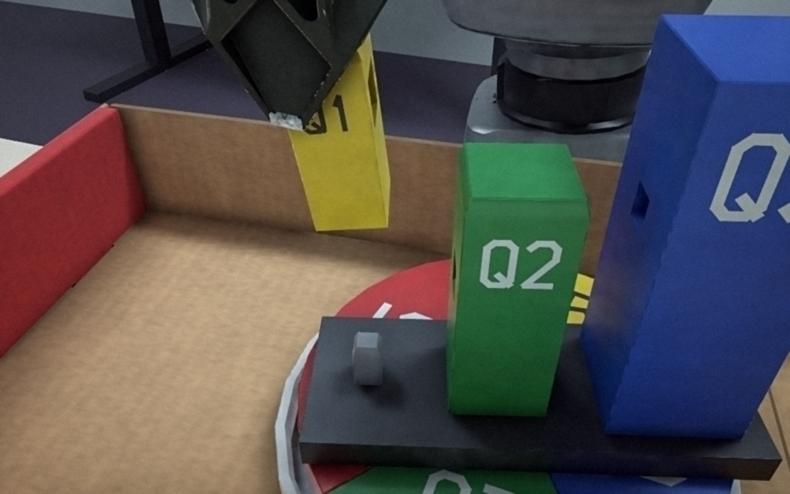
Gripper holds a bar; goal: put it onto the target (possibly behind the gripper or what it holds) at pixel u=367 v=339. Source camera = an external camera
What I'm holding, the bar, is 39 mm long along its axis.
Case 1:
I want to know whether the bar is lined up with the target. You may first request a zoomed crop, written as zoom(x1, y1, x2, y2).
zoom(230, 10, 600, 380)
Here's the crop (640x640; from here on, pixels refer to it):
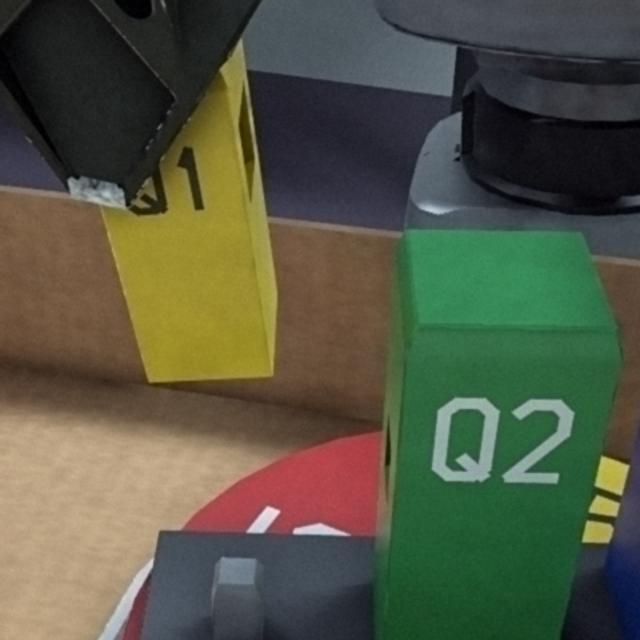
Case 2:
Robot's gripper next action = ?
Swing the bar's top 6.4° right and 9.1° away from the camera, pivoting on its lower end. Move the bar 1.5 mm right and 2.4 mm towards the camera. Then slide it straight on.
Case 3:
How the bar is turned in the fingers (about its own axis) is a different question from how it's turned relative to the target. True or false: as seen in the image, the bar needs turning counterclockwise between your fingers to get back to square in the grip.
False
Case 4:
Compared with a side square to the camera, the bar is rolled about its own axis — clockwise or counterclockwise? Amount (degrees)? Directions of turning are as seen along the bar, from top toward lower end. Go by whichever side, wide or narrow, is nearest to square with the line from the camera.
clockwise, 12.3°
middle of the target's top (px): (237, 570)
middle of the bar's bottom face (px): (215, 337)
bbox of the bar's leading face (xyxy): [148, 294, 277, 384]
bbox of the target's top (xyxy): [213, 554, 260, 587]
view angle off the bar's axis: 47.4°
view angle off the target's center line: 44.1°
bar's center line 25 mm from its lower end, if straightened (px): (205, 132)
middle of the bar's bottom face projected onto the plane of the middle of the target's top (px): (225, 557)
